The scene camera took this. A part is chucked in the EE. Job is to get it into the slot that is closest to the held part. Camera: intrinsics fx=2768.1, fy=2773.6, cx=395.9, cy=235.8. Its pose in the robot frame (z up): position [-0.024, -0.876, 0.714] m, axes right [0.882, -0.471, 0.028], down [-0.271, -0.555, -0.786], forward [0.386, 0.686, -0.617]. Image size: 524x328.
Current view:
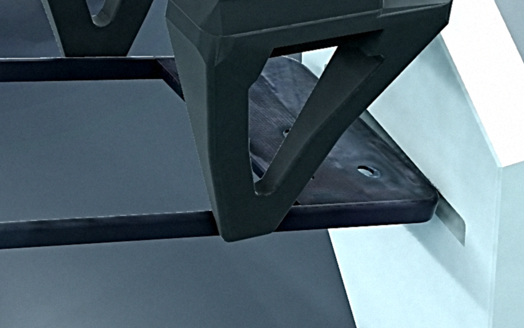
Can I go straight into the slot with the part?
Not yet. Tilt the part's rear end 11.0° down in the image and 15.7° farther from the camera, pivoting on its leading end. Shift the part 6.1 mm down in the image and 3.8 mm closer to the camera. Then guide it straight in.
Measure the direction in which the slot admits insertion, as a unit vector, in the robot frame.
[1.00, 0.00, 0.00]
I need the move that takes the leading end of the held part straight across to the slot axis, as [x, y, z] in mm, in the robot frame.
[0.0, -6.9, -2.3]
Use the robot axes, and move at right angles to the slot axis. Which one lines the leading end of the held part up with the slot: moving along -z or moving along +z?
-z
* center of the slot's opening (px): (392, 151)
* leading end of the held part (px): (367, 134)
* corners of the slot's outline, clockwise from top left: (324, 61), (465, 222), (464, 247), (324, 85)
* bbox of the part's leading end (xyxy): [296, 61, 442, 214]
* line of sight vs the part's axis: 52.5°
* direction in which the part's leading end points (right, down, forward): [0.79, -0.05, 0.62]
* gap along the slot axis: 3.9 mm
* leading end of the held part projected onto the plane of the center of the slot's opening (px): (380, 130)
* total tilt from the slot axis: 19.1°
